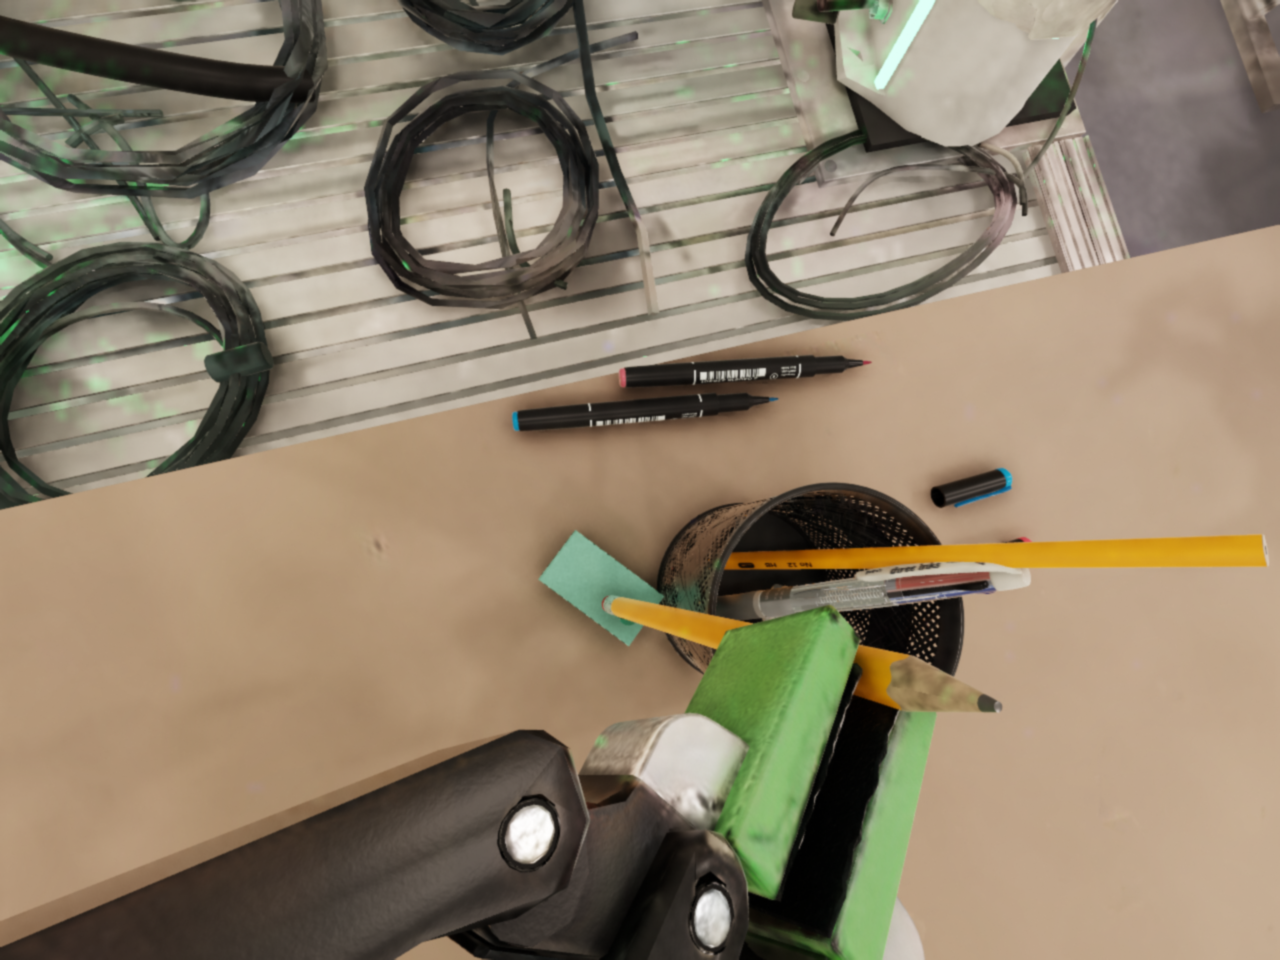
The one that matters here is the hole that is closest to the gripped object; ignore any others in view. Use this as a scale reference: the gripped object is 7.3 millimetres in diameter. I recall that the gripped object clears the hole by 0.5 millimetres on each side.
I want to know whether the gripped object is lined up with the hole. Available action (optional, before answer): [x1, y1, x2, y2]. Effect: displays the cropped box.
[570, 540, 680, 650]
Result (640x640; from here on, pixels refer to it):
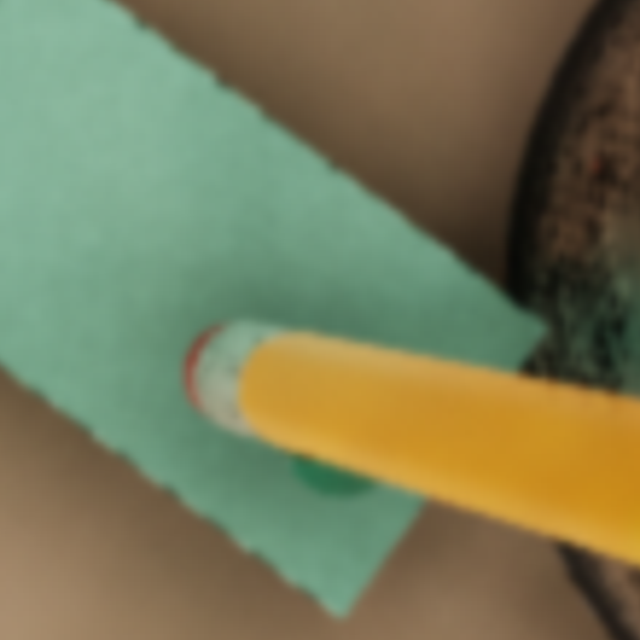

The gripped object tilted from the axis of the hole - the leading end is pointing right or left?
left

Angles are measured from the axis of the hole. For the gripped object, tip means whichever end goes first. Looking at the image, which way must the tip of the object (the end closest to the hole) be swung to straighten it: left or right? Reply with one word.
right

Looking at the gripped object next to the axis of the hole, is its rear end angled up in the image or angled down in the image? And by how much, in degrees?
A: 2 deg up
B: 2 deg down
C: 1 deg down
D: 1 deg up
A

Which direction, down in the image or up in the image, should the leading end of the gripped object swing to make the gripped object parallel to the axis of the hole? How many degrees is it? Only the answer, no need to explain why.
up, 2 deg

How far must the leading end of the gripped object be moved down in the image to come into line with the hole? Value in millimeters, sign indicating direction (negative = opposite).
5

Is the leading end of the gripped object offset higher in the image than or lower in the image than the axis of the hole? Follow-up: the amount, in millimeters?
higher, 5 mm
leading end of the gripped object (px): (228, 372)
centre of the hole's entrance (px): (342, 436)
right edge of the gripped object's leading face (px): (275, 371)
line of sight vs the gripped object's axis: 14 deg
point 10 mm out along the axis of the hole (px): (360, 453)
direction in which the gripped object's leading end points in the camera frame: [-0.29, 0.13, 0.95]
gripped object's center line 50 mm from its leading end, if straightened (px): (303, 459)
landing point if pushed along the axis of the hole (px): (226, 369)
